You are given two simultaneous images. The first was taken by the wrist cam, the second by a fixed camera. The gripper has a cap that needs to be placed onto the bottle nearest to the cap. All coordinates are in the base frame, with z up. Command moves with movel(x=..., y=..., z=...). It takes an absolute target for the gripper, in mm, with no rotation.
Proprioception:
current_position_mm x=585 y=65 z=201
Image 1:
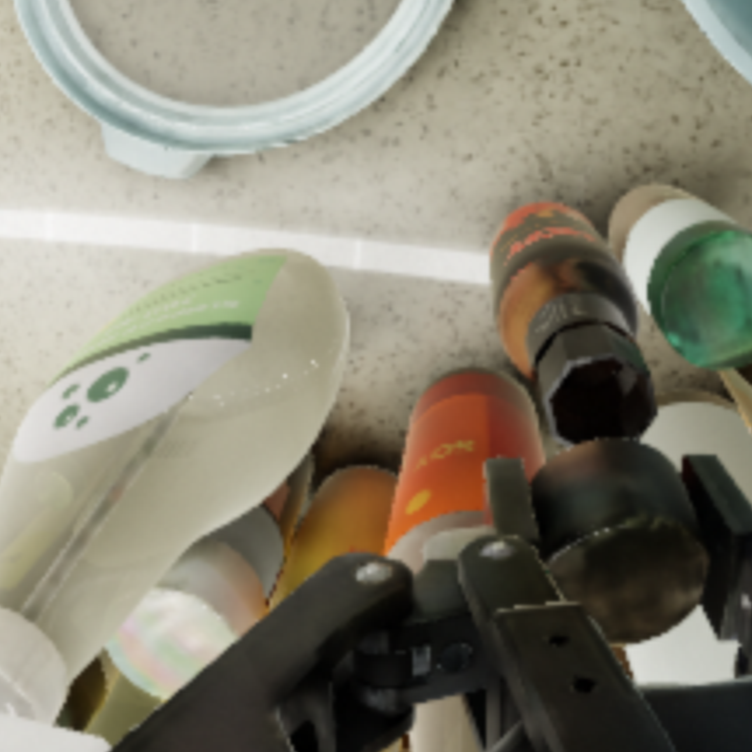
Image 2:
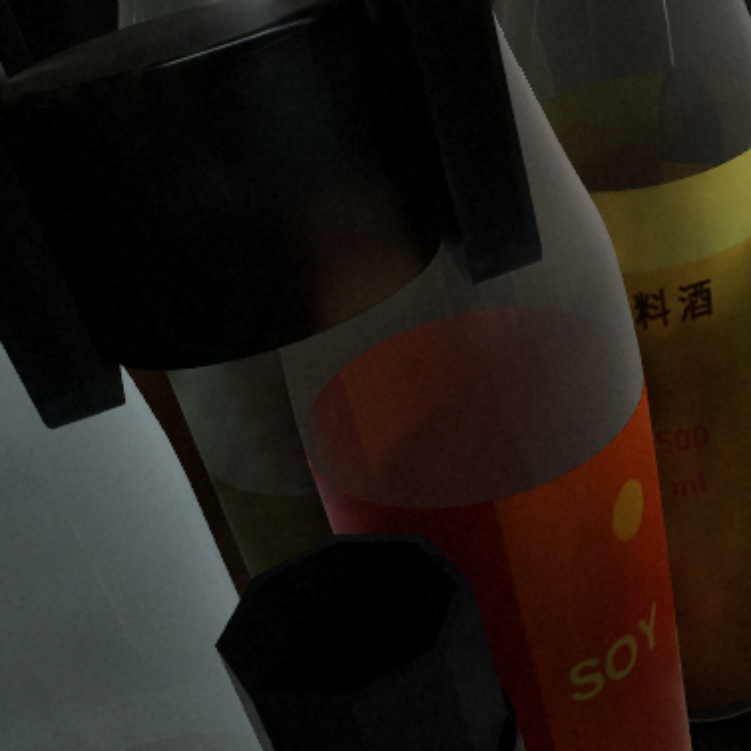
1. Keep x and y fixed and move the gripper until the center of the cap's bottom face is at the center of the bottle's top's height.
movel(x=585, y=65, z=165)
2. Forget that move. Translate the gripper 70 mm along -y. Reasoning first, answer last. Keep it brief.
Now at x=585 y=65 z=201
Move by x=0 y=-70 z=0
x: 585 + 0 = 585
y: 65 - 70 = -5
z: 201 + 0 = 201
=> movel(x=585, y=-5, z=201)
